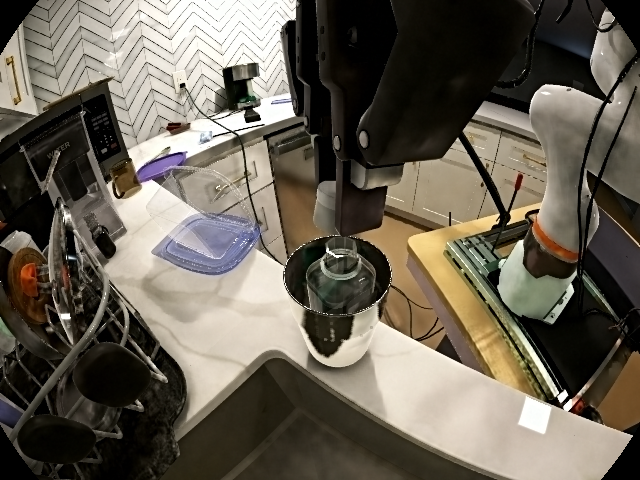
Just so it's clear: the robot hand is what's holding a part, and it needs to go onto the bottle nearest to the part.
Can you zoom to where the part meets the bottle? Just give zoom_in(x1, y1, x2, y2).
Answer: zoom_in(290, 190, 390, 290)
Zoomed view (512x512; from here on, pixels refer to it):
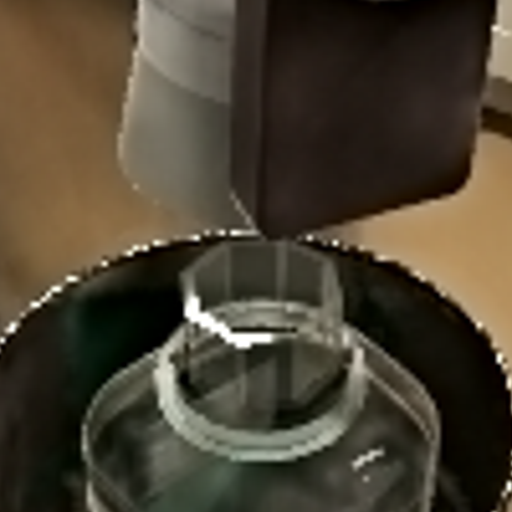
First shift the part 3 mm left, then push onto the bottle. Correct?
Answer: No. That move goes the wrong way. Tilt the part's top 11° left and 5° towards the camera, pivoting on its bottom. Shift the part 3 mm right. Then guide it straight on.
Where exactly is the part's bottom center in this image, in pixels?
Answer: (232, 166)
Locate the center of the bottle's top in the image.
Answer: (261, 287)
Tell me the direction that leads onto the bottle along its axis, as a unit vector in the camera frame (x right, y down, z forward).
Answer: [0.06, 0.76, 0.64]
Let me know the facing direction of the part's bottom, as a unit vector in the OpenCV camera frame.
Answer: [-0.14, 0.80, 0.58]
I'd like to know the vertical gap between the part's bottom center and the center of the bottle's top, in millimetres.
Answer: 17 mm
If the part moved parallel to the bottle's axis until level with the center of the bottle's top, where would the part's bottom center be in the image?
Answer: (235, 292)
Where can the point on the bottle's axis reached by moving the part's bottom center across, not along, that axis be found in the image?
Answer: (259, 161)
